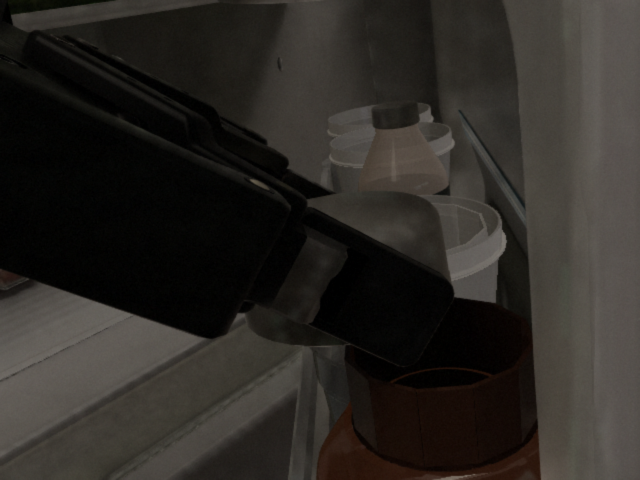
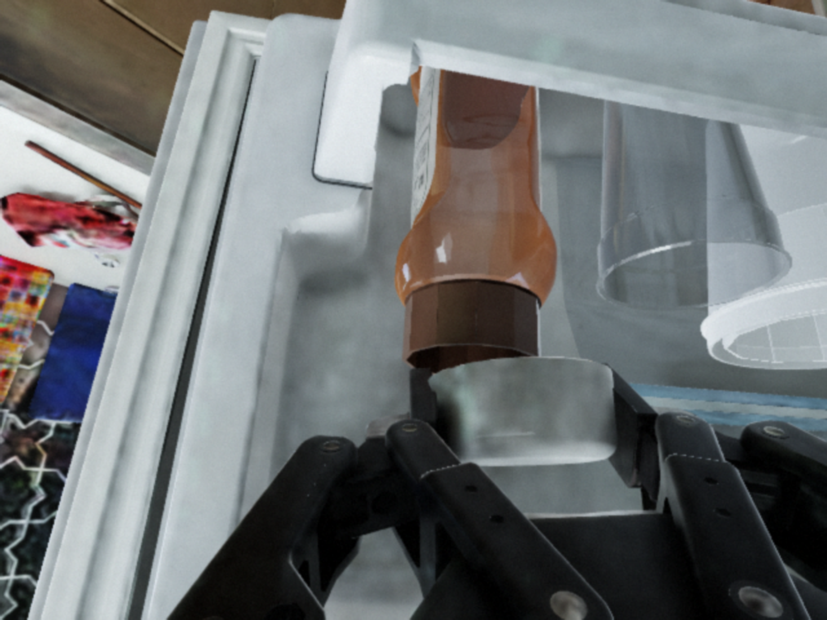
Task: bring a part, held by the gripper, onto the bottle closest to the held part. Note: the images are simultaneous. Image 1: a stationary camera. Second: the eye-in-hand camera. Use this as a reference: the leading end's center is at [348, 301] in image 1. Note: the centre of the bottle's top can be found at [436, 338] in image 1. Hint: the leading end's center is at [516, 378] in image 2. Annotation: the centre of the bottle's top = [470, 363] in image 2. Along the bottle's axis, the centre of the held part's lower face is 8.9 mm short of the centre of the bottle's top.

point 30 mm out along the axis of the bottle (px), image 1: [427, 227]
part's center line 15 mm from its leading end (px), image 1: [340, 247]
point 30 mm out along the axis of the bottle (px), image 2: [469, 453]
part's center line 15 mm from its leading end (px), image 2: [521, 429]
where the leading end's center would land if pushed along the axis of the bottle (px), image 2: [516, 350]
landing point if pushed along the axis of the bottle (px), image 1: [352, 331]
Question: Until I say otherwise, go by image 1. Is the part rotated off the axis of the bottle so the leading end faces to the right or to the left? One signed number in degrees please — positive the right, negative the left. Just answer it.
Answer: 1.0
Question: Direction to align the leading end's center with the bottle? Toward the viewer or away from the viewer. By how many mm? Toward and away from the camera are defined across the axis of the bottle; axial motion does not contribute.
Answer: toward, 8.3 mm
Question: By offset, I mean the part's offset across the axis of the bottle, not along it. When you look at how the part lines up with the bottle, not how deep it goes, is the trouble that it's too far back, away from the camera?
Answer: Yes
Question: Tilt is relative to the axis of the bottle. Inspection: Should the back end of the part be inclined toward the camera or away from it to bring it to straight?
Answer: The back end should be inclined 3.7° toward the camera.
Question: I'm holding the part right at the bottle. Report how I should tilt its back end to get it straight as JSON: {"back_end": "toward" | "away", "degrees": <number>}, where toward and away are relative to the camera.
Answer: {"back_end": "toward", "degrees": 3.7}
